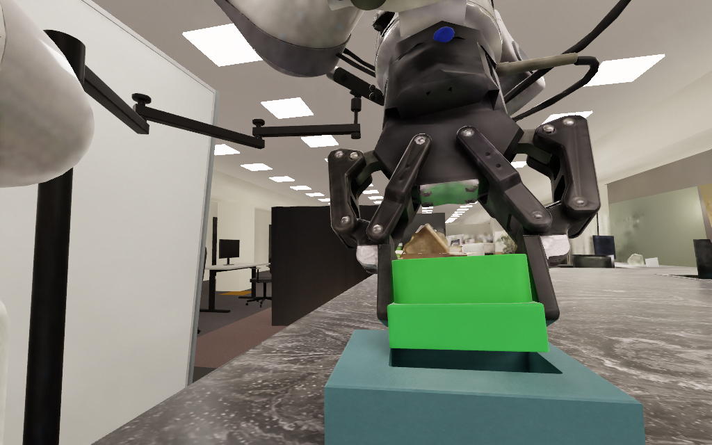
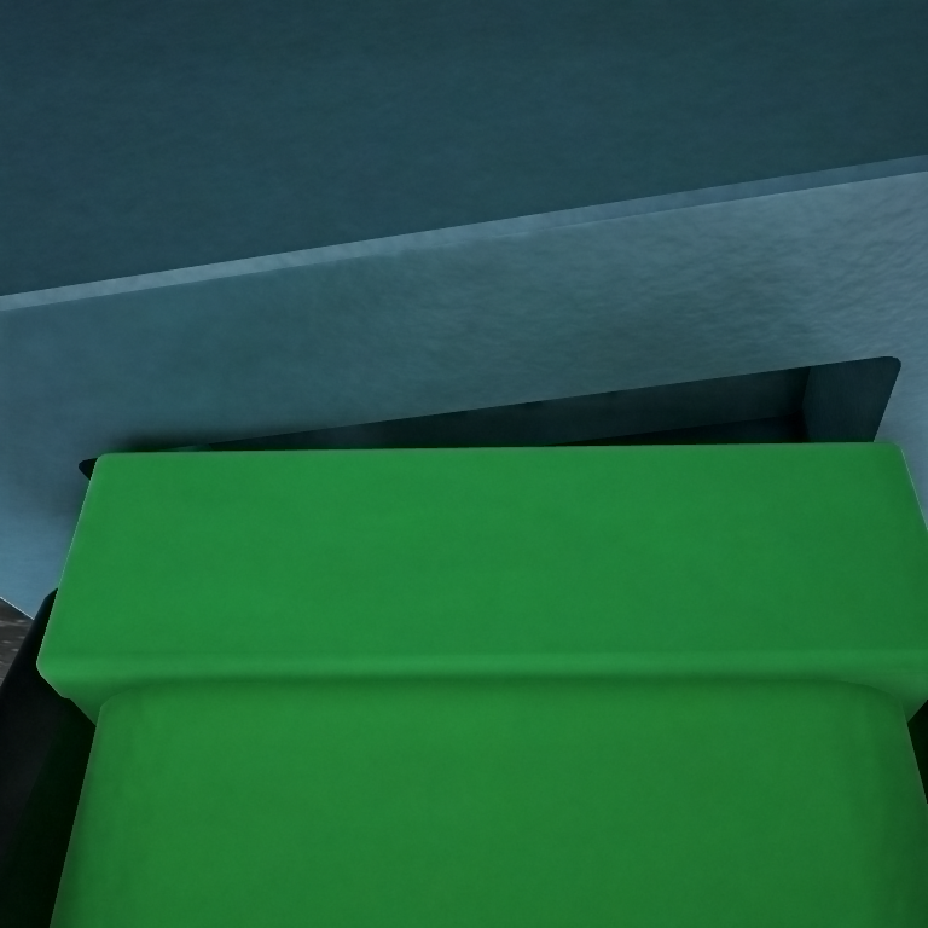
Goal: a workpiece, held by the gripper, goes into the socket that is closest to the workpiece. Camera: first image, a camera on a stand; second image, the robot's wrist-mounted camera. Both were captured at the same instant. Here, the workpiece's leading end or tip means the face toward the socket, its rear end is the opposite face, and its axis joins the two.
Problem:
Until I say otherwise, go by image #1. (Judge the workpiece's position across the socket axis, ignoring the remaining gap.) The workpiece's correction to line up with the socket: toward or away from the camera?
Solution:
Toward
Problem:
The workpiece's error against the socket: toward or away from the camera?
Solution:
Away
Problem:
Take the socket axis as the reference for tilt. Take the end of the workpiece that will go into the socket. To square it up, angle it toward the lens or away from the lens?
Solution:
Away from the lens
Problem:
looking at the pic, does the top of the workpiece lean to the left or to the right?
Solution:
left
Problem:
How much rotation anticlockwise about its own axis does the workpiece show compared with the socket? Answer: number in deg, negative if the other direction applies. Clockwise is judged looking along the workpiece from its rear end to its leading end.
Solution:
-7.6
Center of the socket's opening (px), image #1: (464, 354)
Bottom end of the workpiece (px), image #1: (462, 342)
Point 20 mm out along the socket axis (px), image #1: (462, 309)
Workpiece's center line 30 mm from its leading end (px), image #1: (456, 276)
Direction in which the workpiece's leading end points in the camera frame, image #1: [0.04, 0.98, -0.17]
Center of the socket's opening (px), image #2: (496, 510)
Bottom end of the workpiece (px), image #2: (495, 548)
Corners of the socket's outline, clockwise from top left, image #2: (70, 461), (905, 353), (834, 548), (227, 613)
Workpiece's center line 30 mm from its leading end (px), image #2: (498, 905)
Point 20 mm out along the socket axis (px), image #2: (510, 720)
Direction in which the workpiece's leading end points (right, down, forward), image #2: [0.01, -0.82, 0.58]
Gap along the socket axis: 4.9 mm
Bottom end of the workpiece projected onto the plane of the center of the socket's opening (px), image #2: (492, 500)
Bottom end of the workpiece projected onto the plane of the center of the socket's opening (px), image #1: (462, 353)
